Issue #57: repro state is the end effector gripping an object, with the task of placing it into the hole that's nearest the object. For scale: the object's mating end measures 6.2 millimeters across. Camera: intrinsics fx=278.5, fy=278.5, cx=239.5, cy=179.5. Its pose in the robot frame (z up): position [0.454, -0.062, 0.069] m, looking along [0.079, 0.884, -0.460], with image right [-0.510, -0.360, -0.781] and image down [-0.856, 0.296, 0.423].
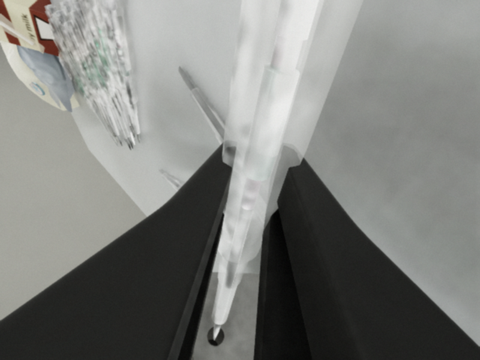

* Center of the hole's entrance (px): x=215, y=336
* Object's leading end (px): x=214, y=335
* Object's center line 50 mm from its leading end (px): x=231, y=267
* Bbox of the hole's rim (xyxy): [207, 326, 224, 345]
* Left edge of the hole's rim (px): x=207, y=335
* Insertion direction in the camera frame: [-0.14, 0.60, 0.79]
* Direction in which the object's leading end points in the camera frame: [-0.16, 0.76, 0.62]

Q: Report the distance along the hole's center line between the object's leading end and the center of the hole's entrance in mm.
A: Can't tell exactly from nearly end-on: about 0 to 10 mm. A look from the side would settle it.
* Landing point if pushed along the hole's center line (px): x=214, y=336
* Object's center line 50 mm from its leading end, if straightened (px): x=226, y=305

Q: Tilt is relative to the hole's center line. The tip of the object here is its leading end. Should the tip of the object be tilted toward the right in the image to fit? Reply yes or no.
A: yes

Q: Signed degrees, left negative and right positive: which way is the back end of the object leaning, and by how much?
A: +2°

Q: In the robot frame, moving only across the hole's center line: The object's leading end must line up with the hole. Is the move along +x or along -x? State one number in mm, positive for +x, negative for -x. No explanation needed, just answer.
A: 0

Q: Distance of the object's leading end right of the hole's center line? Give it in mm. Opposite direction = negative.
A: -1

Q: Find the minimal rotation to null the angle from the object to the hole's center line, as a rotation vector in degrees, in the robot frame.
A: [-9, -4, -9]

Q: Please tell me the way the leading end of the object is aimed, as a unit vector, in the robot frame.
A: [-0.52, 0.84, 0.16]

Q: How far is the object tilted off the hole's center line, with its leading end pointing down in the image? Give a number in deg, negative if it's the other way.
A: +13

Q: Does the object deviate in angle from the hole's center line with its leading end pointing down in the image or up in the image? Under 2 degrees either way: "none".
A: Down
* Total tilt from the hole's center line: 13 degrees
